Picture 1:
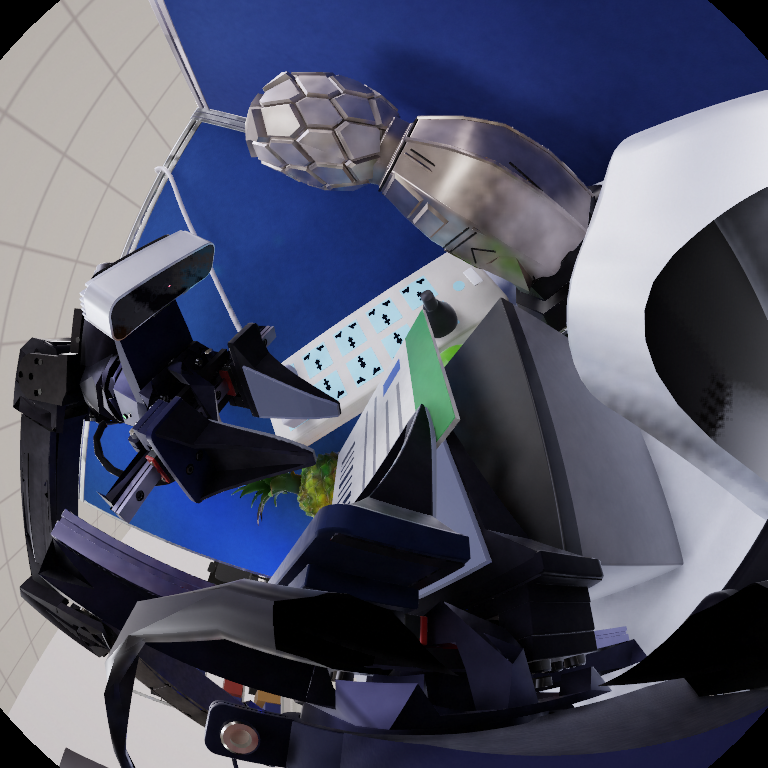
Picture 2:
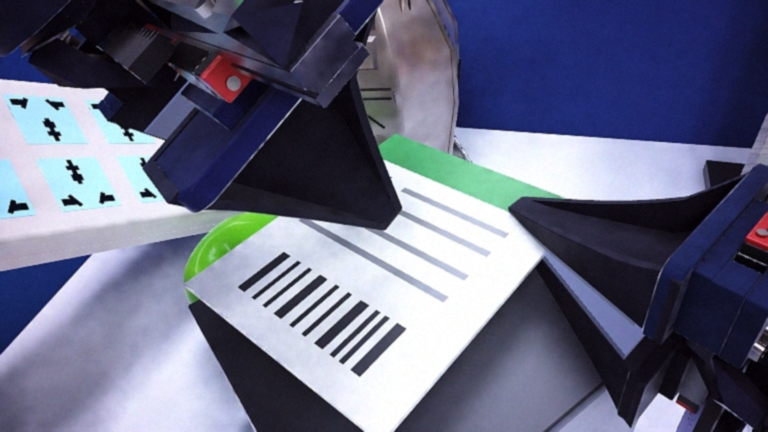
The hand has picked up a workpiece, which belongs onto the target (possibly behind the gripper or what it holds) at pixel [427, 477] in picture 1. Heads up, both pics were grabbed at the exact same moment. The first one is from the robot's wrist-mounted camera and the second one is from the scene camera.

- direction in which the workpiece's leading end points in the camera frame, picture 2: [0.09, 0.76, 0.65]
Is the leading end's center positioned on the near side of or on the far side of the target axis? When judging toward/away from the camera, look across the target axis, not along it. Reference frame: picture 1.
far side
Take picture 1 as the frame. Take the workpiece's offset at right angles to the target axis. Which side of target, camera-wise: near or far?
Far.
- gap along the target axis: 28 mm
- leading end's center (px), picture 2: [390, 247]
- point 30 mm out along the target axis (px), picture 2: [416, 257]
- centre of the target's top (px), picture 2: [420, 309]
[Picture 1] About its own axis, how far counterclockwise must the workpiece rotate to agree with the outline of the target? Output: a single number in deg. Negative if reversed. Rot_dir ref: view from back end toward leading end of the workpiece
-14
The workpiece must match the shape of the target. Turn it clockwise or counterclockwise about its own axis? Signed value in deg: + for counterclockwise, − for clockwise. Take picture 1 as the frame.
-14
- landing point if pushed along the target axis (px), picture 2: [396, 295]
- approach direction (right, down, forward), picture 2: [0.09, 0.74, 0.66]
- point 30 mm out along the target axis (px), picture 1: [373, 461]
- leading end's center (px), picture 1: [377, 445]
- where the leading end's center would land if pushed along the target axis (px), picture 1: [425, 460]
